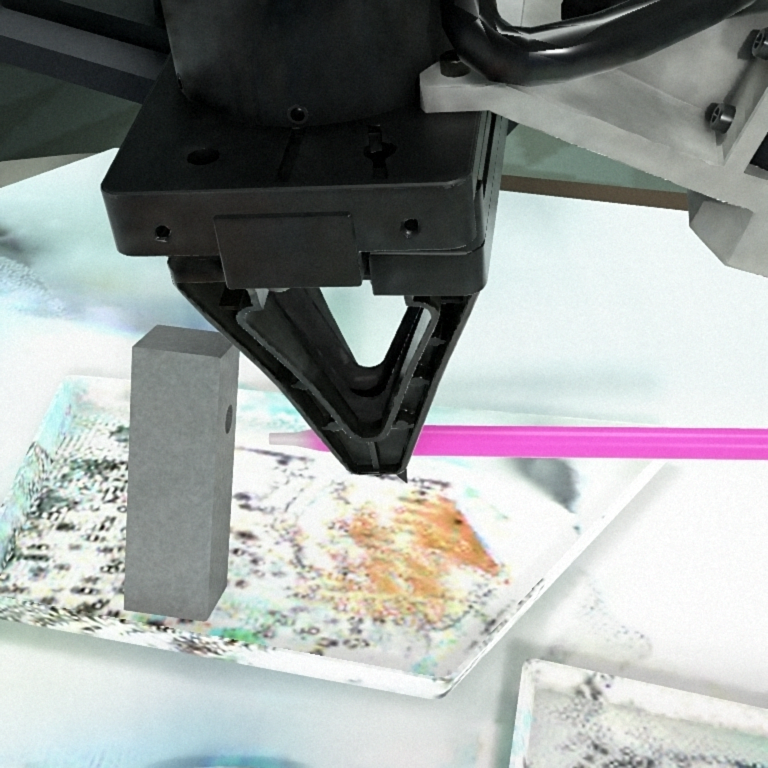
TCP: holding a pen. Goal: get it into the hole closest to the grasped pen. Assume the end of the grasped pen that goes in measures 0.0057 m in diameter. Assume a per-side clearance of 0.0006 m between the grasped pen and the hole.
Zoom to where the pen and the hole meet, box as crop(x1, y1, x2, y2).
crop(210, 380, 330, 500)
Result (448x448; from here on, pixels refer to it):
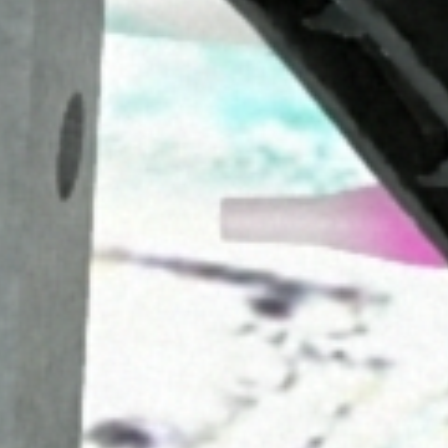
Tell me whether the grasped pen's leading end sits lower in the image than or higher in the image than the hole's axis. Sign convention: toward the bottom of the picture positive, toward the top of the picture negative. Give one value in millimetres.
3.3
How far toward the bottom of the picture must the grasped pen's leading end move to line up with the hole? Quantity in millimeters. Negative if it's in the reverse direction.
-3.3
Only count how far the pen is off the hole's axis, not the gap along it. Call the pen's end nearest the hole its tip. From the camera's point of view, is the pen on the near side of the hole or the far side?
The far side.
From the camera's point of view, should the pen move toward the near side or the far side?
Toward the near side.
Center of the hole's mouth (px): [70, 146]
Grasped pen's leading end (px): [223, 219]
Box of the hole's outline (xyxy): [56, 91, 84, 201]
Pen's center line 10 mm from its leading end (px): [379, 221]
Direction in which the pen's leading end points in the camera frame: [-0.99, 0.00, 0.15]
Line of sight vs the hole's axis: 78°
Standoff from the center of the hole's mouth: 9.7 mm
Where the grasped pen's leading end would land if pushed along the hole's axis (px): [73, 200]
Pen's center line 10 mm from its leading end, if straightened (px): [379, 239]
